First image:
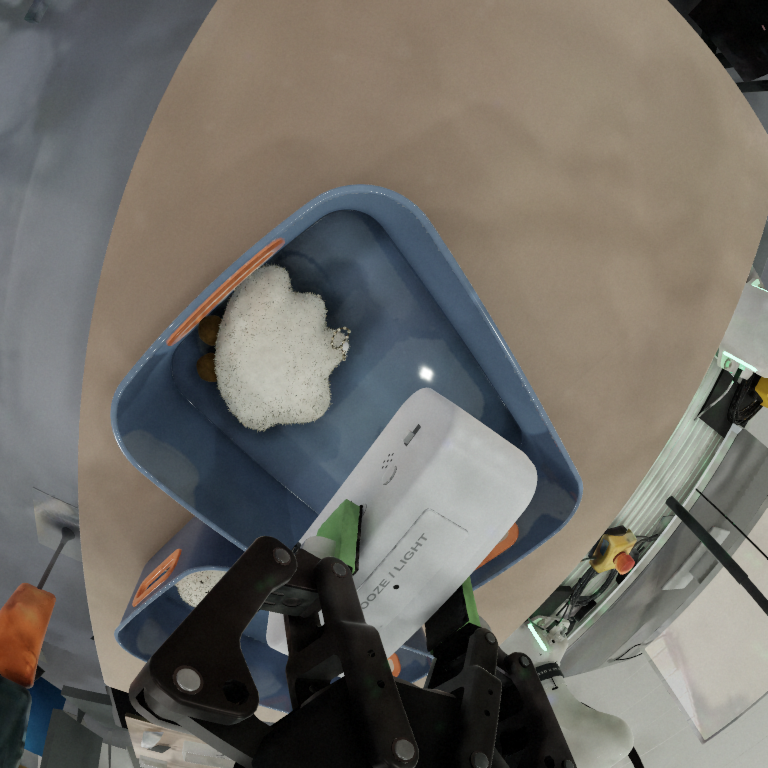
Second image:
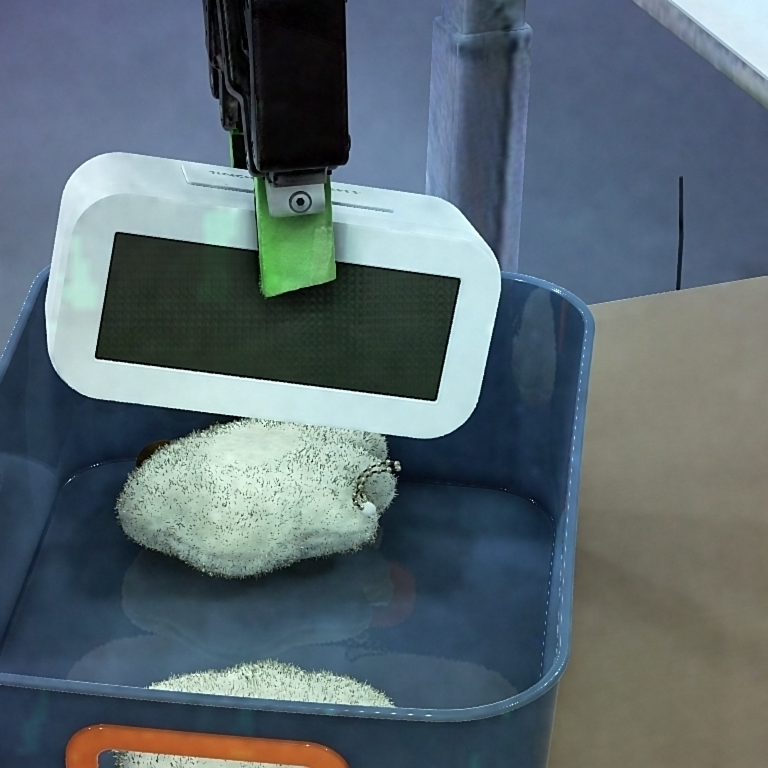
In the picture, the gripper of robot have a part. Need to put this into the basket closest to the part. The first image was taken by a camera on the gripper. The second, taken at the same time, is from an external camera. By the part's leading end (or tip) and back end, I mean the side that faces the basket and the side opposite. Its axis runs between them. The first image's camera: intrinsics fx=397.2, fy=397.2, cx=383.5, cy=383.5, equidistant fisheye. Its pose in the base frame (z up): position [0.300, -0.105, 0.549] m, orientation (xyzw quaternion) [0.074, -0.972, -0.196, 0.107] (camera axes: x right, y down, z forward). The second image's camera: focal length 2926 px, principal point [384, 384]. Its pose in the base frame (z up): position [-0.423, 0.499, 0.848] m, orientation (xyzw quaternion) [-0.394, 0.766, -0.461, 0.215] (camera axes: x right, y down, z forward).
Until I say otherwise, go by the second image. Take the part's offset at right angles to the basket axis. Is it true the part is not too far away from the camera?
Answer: No

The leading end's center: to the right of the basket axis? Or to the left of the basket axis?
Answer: Left

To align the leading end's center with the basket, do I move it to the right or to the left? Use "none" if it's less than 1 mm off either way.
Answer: Right

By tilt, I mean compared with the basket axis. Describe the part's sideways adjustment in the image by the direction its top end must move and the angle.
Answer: Left, 9°

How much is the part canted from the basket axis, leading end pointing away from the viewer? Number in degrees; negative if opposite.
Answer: -11
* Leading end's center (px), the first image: [375, 507]
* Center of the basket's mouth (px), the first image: [383, 479]
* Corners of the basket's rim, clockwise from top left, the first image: [93, 418], [375, 156], [588, 501], [388, 630]
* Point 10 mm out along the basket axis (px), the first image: [386, 490]
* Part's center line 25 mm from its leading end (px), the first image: [382, 530]
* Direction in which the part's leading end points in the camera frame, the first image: [-0.15, -0.16, 0.98]
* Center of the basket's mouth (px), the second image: [273, 460]
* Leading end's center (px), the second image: [250, 399]
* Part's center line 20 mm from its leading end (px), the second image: [261, 340]
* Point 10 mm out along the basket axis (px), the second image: [273, 433]
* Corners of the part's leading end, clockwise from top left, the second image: [67, 354], [411, 398], [437, 444], [77, 400]
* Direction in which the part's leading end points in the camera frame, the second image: [-0.18, 0.94, 0.29]
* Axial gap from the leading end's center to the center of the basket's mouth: 20.3 mm
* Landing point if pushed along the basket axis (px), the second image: [250, 454]
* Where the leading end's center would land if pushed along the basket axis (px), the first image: [369, 484]
